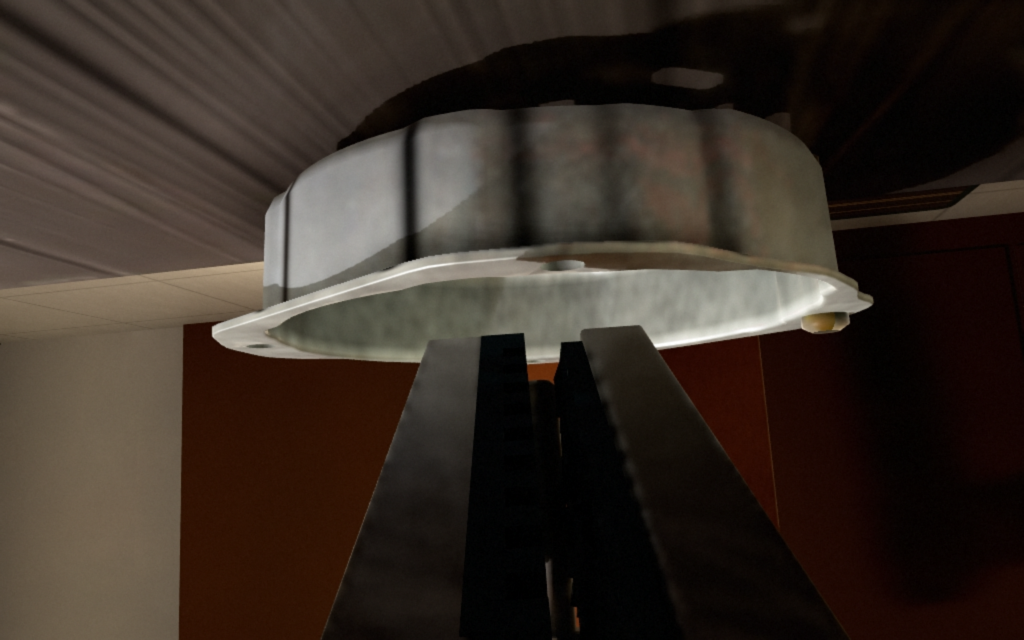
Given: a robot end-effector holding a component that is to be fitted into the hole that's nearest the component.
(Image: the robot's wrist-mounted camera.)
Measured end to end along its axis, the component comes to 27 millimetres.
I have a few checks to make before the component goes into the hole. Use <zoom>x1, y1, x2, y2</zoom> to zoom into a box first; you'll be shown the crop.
<zoom>260, 20, 880, 640</zoom>
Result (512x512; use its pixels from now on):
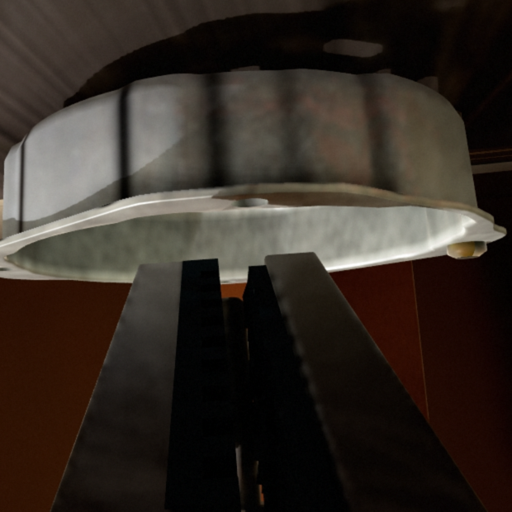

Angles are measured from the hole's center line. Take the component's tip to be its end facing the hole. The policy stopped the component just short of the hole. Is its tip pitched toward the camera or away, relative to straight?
Its tip is pitched away from the camera.

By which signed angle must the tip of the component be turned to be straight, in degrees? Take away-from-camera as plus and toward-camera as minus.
-5°

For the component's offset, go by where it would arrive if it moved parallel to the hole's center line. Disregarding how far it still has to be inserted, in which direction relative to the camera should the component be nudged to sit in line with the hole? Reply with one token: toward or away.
toward

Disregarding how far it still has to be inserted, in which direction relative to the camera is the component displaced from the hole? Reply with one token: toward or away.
away

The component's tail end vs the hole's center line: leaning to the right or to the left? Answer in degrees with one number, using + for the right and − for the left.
1
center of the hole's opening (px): [249, 202]
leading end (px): [228, 299]
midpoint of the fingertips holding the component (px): [232, 353]
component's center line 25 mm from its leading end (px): [243, 507]
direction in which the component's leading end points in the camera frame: [-0.07, -0.97, 0.25]
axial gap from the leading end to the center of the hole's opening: 12 mm
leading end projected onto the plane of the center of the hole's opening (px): [223, 210]
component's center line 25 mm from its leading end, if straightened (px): [240, 504]
